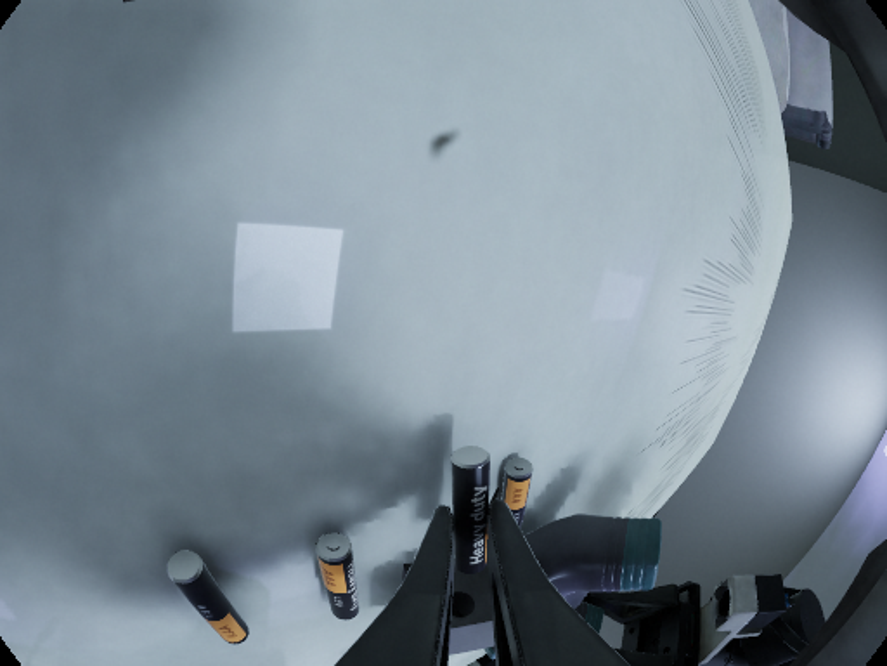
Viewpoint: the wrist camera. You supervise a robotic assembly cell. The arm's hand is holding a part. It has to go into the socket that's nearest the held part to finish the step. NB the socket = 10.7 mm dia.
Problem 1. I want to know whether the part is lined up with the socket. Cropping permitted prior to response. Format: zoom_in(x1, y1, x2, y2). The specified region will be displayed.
zoom_in(390, 470, 570, 650)
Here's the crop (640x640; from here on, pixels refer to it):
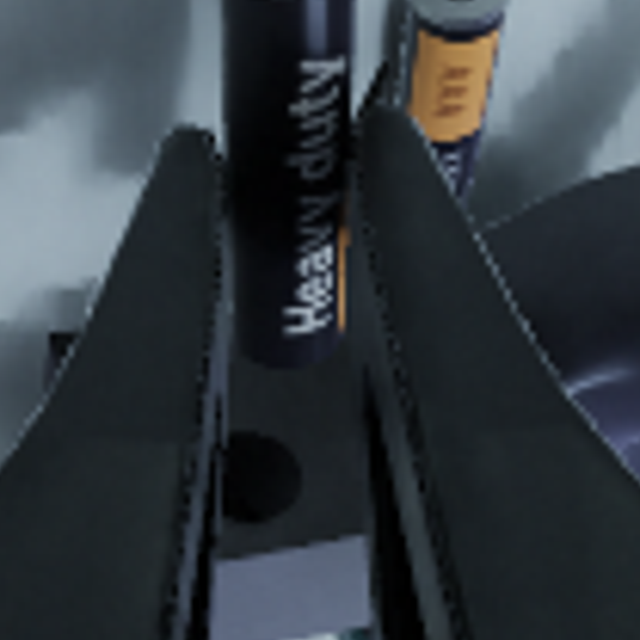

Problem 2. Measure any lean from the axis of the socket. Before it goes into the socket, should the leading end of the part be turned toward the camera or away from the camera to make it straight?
away

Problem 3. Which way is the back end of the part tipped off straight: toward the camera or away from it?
The back end is tipped away from the camera.

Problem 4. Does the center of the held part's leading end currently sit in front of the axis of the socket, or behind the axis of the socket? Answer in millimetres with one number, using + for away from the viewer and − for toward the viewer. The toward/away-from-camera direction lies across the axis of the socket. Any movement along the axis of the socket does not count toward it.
5

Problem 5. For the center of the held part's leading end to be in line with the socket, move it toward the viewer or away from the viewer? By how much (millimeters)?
Toward, 5 mm

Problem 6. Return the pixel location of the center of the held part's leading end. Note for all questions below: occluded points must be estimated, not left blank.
(286, 338)

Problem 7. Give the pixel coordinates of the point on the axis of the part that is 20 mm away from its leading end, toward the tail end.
(287, 187)

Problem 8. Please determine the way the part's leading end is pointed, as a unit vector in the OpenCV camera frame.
[0.04, 0.97, 0.26]

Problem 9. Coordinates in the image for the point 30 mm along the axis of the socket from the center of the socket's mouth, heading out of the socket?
(305, 324)

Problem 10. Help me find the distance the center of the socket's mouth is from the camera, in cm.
14.0 cm

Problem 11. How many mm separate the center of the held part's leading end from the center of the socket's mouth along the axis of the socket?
19 mm

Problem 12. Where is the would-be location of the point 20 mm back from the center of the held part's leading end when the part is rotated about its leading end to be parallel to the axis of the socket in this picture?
(329, 210)

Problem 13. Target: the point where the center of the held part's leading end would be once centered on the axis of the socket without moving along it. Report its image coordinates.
(283, 385)

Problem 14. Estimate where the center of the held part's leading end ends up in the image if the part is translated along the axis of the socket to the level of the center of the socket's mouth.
(251, 433)
